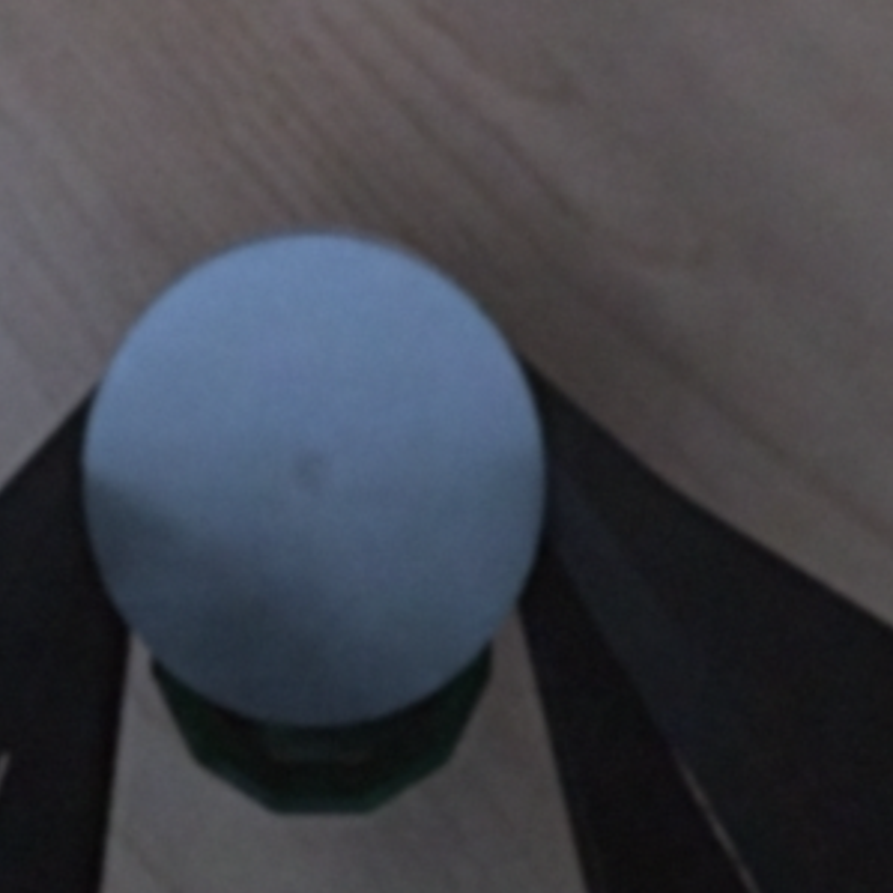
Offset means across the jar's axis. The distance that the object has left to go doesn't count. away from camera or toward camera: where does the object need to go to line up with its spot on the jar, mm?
away from camera, 19 mm
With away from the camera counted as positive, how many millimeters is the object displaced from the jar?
-19 mm
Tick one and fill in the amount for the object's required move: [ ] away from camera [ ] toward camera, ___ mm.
Away from camera, 19 mm
